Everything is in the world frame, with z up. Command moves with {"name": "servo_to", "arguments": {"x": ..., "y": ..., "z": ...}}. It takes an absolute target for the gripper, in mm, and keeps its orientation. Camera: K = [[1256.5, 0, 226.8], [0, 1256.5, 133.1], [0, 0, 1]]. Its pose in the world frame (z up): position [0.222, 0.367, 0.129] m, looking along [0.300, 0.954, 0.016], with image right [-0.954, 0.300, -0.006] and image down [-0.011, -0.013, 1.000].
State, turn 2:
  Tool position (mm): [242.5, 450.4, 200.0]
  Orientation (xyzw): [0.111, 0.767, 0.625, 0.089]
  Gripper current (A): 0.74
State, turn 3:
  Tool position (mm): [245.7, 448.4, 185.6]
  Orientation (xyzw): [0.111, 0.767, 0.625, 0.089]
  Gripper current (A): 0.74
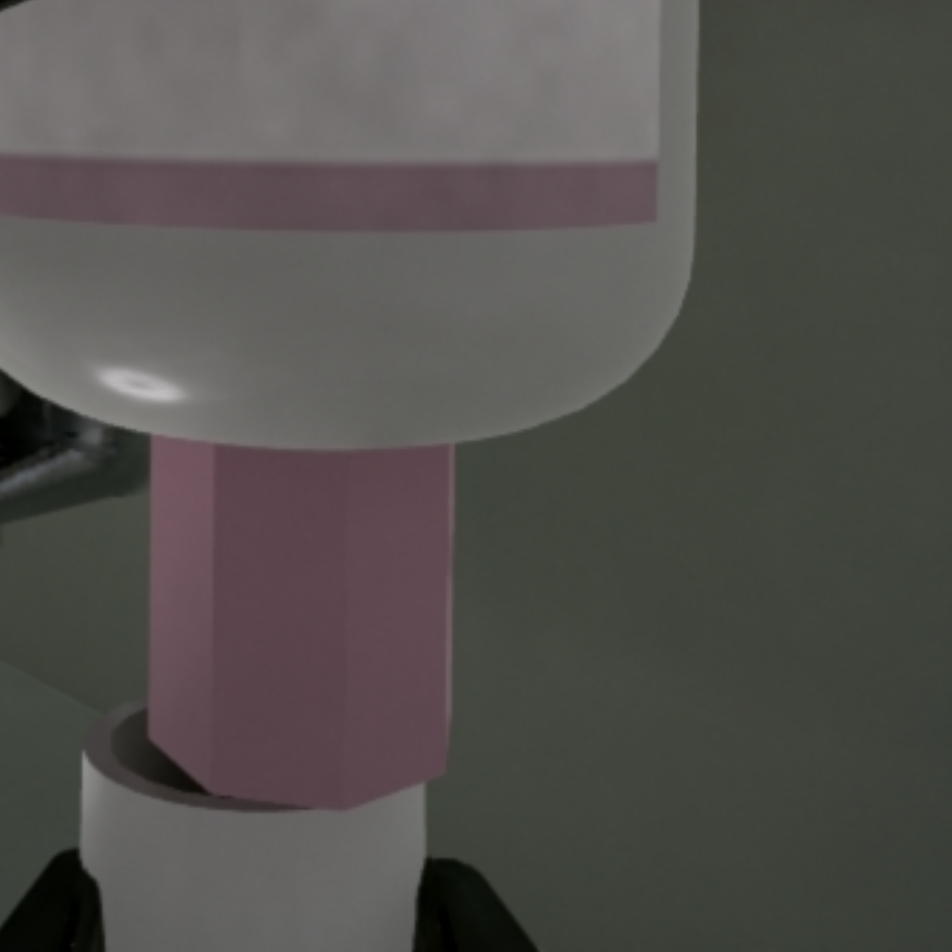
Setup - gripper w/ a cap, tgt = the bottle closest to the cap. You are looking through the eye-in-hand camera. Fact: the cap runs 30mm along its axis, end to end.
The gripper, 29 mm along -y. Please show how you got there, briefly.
Now at [245.7, 448.4, 185.6]
Move by [0.0, -29.0, 0.0]
x: 245.7 + 0.0 = 245.7
y: 448.4 - 29.0 = 419.4
z: 185.6 + 0.0 = 185.6
Answer: {"name": "servo_to", "arguments": {"x": 245.7, "y": 419.4, "z": 185.6}}
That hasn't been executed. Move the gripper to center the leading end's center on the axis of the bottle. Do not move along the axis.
{"name": "servo_to", "arguments": {"x": 239.5, "y": 438.0, "z": 185.6}}
